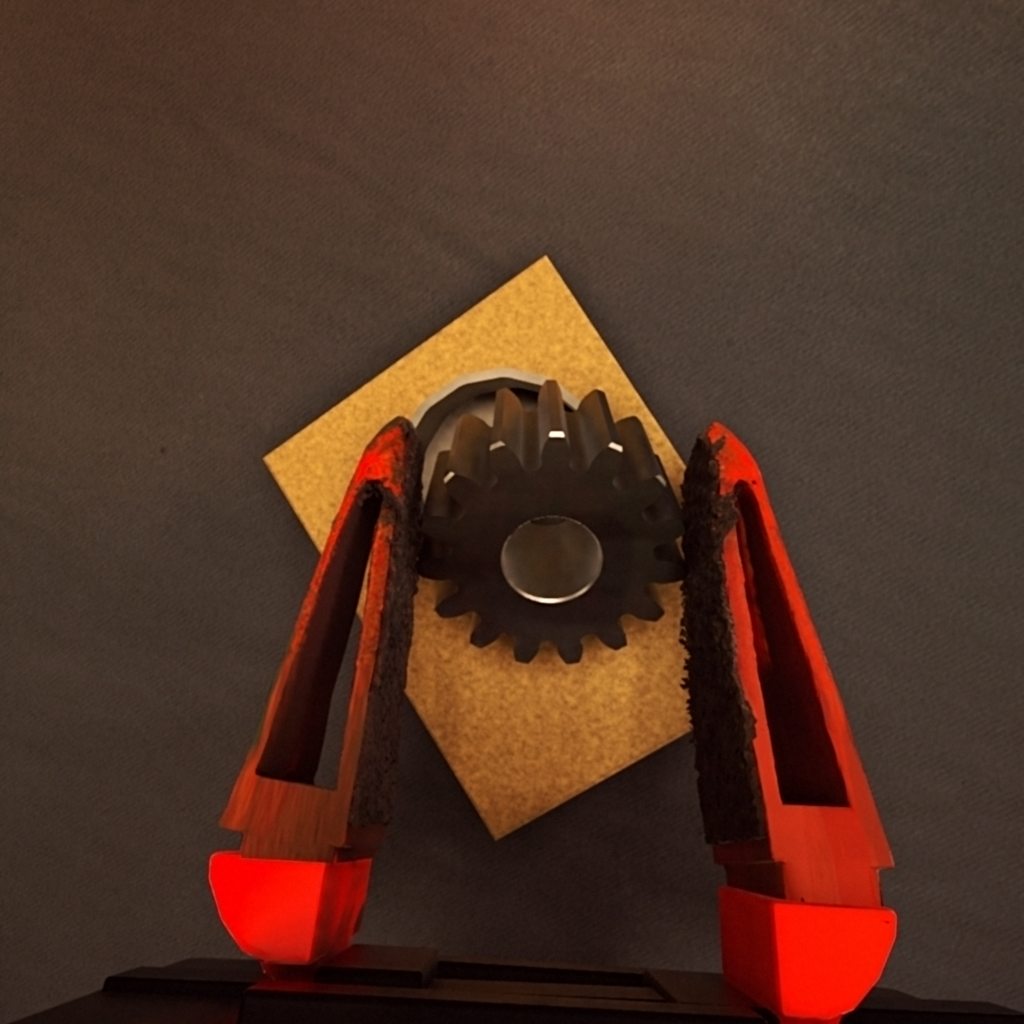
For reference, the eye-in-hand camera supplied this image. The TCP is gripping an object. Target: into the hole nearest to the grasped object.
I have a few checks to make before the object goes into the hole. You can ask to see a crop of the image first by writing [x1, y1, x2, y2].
[360, 190, 850, 680]
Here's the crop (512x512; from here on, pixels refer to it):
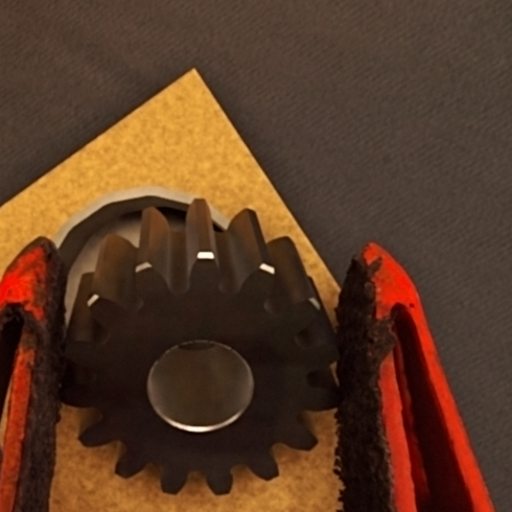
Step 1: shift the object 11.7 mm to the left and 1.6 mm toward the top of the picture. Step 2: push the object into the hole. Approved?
No. Swing the object's back end 8.2° to the left and 26.7° toward the top of the picture, pivoting on its leading end. Then make that move, and push it straight in.
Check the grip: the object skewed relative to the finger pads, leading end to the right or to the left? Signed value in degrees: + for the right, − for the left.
-0.4
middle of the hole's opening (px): (145,305)
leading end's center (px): (195,312)
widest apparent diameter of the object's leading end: 238 px
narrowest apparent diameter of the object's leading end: 212 px
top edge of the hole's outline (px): (145,195)
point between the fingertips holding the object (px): (200,286)
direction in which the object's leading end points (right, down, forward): [0.02, -0.47, 0.88]
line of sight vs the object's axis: 26.3°
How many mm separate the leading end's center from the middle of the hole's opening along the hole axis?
Can't tell exactly from nearly end-on: probably 11 to 26 mm. A look from the side would help.
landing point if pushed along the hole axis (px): (204,313)
